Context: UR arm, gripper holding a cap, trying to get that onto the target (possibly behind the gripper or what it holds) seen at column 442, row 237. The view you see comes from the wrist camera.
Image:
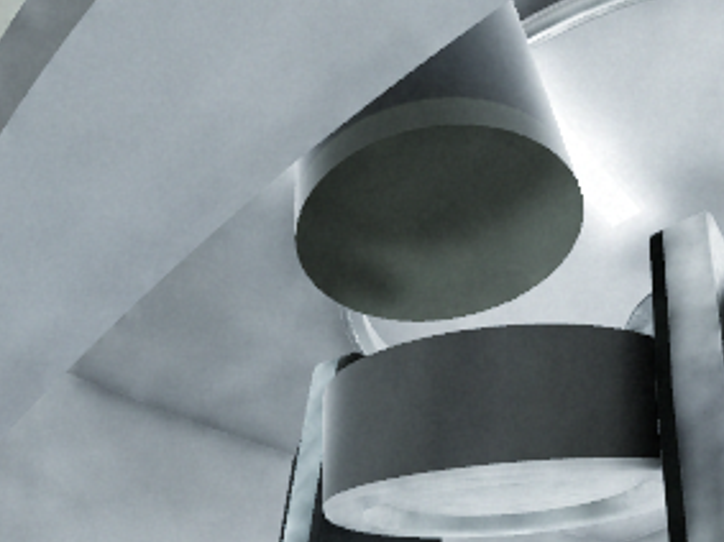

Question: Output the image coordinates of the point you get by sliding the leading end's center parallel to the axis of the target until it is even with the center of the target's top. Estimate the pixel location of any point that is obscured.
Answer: (467, 214)

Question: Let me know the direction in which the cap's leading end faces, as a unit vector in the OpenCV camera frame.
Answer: [-0.08, -0.90, 0.43]

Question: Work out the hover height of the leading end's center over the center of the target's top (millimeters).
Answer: 28.1 mm

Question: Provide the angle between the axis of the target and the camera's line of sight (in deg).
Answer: 49 degrees

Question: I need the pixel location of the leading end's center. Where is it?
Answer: (507, 397)

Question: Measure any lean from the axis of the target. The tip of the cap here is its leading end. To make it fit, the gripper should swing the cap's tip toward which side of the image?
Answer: Left

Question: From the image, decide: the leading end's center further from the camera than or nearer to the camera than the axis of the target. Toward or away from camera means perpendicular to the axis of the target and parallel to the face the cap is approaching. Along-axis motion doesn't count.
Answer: nearer

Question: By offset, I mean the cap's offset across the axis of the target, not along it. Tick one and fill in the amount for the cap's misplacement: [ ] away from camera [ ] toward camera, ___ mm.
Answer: Toward camera, 3.7 mm

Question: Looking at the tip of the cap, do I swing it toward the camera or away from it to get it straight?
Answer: Away

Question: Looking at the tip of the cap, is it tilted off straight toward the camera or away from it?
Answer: Toward

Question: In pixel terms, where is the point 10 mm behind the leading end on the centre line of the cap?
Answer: (514, 485)

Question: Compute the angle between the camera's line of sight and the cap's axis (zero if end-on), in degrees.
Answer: 72 degrees
